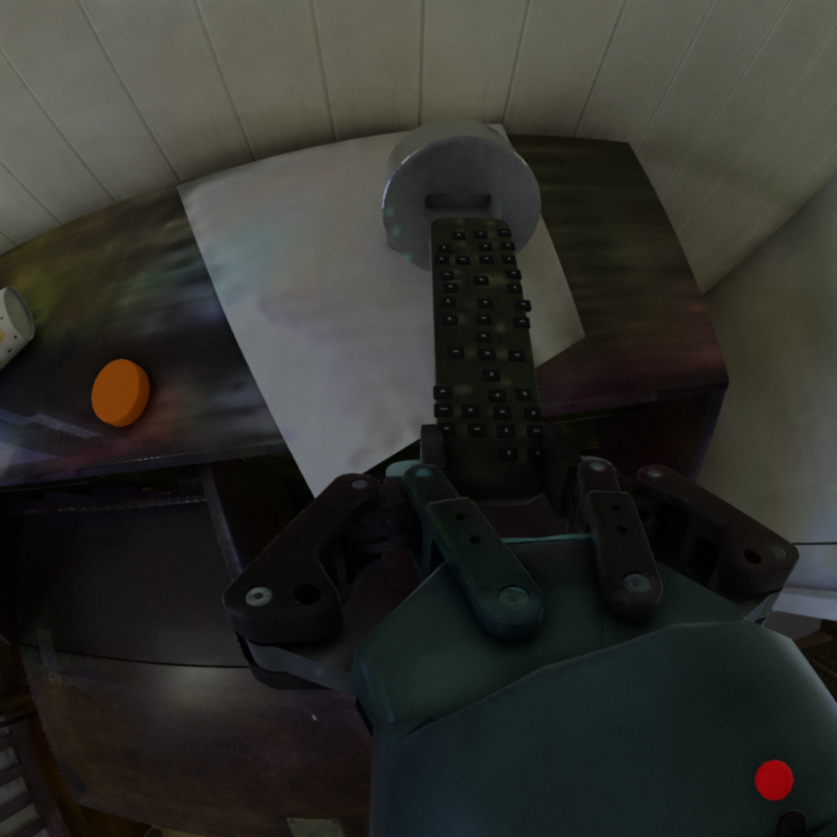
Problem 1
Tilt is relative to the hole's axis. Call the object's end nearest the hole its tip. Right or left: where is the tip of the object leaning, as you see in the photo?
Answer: right

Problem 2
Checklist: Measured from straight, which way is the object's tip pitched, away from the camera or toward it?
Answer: The tip is pitched 14° toward the camera.
